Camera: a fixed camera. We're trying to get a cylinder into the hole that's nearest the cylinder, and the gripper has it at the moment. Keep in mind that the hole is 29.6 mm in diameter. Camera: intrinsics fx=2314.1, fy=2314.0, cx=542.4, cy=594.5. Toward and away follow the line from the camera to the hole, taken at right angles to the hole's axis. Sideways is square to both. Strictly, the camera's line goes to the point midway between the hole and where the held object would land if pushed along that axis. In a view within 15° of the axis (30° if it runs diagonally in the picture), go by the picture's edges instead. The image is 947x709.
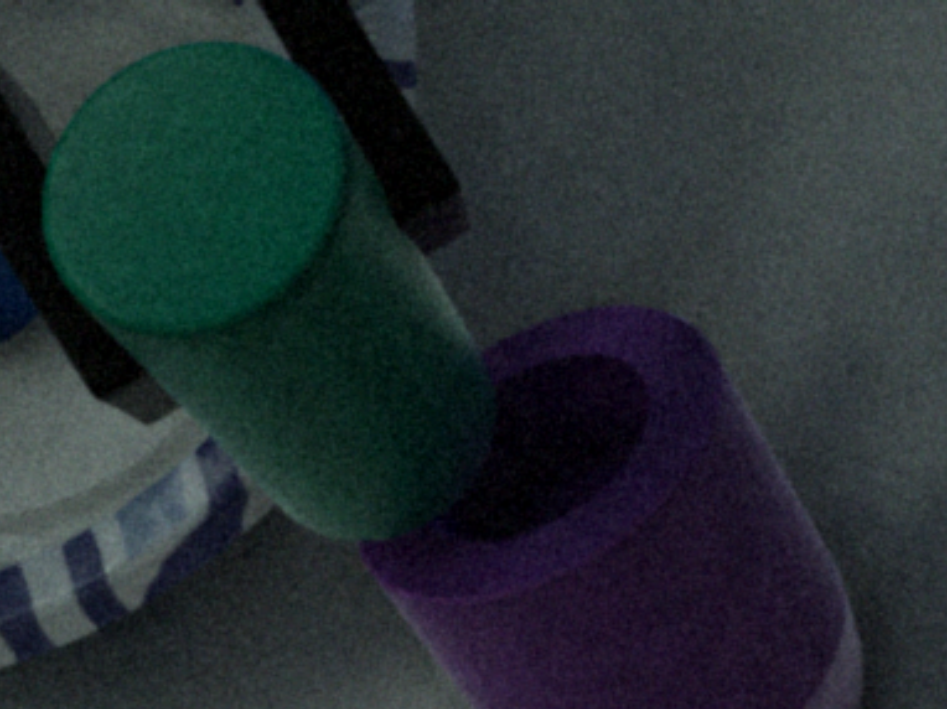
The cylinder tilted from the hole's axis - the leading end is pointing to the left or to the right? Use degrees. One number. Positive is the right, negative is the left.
0
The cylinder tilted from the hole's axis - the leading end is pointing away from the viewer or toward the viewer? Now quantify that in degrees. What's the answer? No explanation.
Away, 33 deg
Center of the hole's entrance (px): (531, 445)
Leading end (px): (374, 422)
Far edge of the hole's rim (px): (490, 388)
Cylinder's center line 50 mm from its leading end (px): (230, 234)
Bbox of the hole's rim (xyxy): [418, 353, 649, 541]
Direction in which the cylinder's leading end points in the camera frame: [0.19, 0.27, 0.94]
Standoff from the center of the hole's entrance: 13.2 mm
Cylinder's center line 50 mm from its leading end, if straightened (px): (123, 67)
